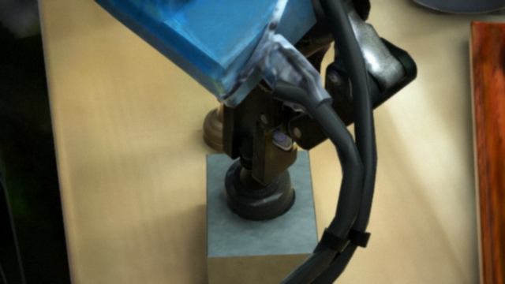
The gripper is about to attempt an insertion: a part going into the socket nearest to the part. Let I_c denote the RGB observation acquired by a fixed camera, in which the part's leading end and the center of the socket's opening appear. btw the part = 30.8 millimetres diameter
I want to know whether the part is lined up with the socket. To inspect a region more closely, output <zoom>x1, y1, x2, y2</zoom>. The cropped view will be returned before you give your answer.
<zoom>200, 120, 360, 280</zoom>
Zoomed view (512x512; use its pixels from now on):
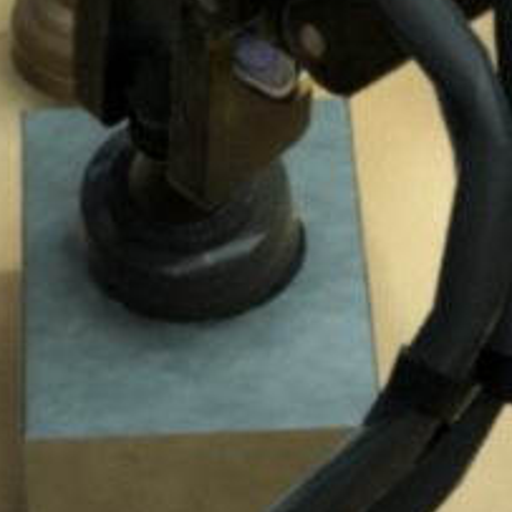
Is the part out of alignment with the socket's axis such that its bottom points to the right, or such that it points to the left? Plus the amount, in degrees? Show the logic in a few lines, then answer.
Bottom at [189, 230]
30 mm back along its center line: [172, 106]
If it were straight, that would be at [185, 67]
The difference has a component of 13.2 px to the left
At about 7.38 px/mm, that's 13.2 / 7.38 = 1.8 mm
Its rear end leans asin(1.8 / 30) = 3° that way, so its bottom points to the right
=> right, 3 deg
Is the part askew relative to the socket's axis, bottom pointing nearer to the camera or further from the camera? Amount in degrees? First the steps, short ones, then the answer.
Bottom at [189, 230]
30 mm back along its center line: [172, 106]
If it were straight, that would be at [185, 67]
The difference has a component of 33.1 px nearer to the camera
At about 4.75 px/mm, that's 33.1 / 4.75 = 7.0 mm
Its rear end leans asin(7.0 / 30) = 13° that way, so its bottom points further from the camera
=> further, 13 deg
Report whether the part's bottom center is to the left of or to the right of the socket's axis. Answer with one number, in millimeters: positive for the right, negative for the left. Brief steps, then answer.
Bottom at [189, 230], socket at [191, 243]
Gap along the axis ≈ 4.0 mm
Pushed straight in, it lands at [189, 251]
Its miss has a component of 2.3 px to the left
Scale that way ≈ 7.05 px/mm
Offset = 2.3 / 7.05 = 0.3 mm
=> -0.3
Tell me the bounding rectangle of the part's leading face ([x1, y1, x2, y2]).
[80, 141, 299, 323]
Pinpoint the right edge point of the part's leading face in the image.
[299, 224]
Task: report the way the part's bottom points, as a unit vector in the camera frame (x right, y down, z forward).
[0.08, 0.59, 0.80]
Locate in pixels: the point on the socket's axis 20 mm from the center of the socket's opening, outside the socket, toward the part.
[189, 137]
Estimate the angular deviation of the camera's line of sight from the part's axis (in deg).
34 deg
